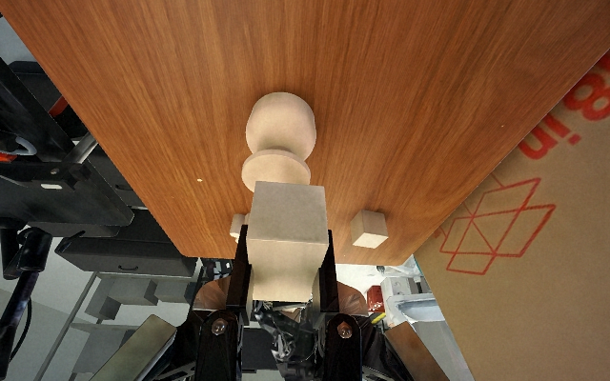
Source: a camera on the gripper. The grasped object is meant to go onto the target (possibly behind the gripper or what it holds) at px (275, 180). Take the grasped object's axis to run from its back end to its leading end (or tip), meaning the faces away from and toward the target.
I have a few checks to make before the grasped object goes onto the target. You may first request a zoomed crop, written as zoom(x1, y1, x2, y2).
zoom(170, 120, 400, 350)
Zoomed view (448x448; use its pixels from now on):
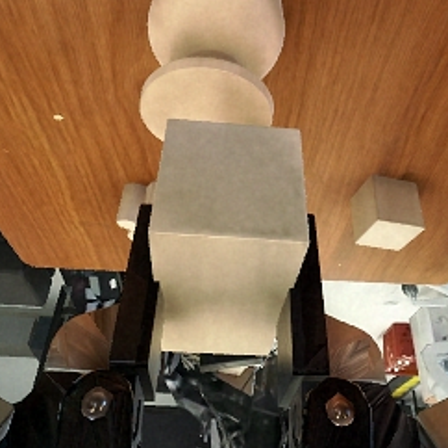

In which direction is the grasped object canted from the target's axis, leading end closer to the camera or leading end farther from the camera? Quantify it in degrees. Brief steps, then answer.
If it were straight, the grasped object would be seen about 59° from end-on
It's seen about 55° from end-on
Its back end leans 59 - 55 = 4° closer to the camera, so its leading end points farther from the camera
Final answer: farther, 4 degrees
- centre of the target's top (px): (206, 117)
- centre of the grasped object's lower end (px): (226, 201)
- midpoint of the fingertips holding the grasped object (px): (225, 228)
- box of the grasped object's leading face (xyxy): [167, 117, 300, 260]
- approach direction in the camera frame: [0.02, -0.78, 0.62]
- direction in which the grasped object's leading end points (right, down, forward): [0.00, -0.74, 0.67]
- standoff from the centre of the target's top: 30.3 mm
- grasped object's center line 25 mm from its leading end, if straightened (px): (219, 295)
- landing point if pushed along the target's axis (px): (233, 115)
